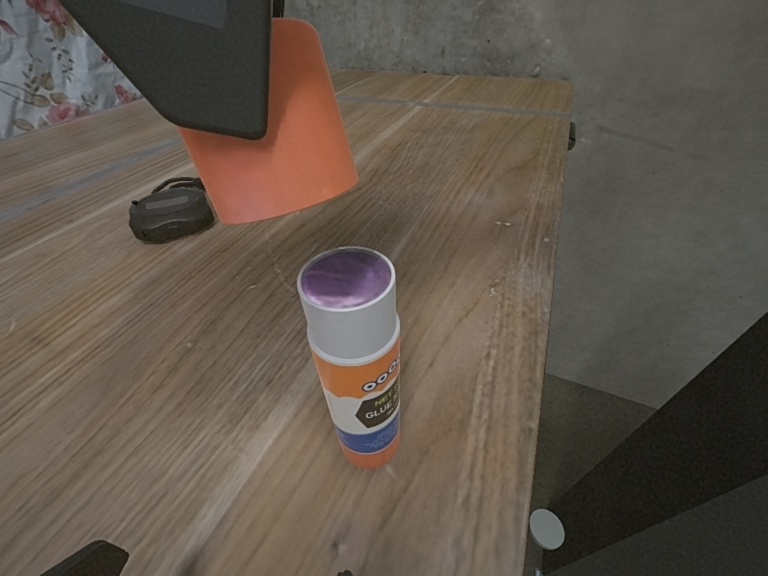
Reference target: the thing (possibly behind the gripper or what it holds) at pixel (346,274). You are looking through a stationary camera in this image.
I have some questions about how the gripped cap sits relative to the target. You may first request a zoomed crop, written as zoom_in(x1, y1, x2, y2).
zoom_in(140, 80, 450, 390)
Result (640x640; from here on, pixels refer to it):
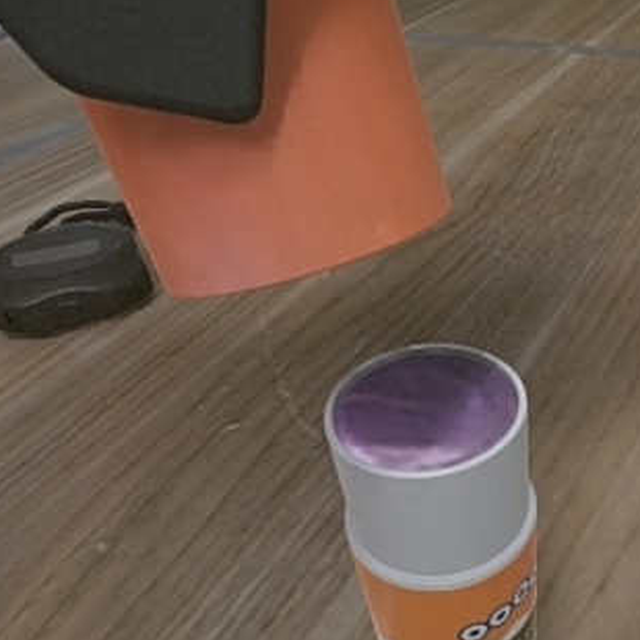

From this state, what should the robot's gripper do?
Tilt the gripped cap's top 8° right and 16° closer to the camera, pivoting on its bottom. Move the gripped cap 0.0084 m right and 0.0017 m farther from the camera. Then guide it straight on.
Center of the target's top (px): (425, 402)
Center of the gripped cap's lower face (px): (312, 243)
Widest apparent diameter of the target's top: 205 px
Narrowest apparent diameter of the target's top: 132 px
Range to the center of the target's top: 8.3 cm
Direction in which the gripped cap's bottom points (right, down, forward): [0.23, 0.85, 0.47]
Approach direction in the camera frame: [0.03, 0.73, 0.68]

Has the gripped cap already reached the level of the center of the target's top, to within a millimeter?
No
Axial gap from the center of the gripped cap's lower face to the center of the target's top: 0.0232 m
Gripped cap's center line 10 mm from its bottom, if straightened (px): (286, 134)
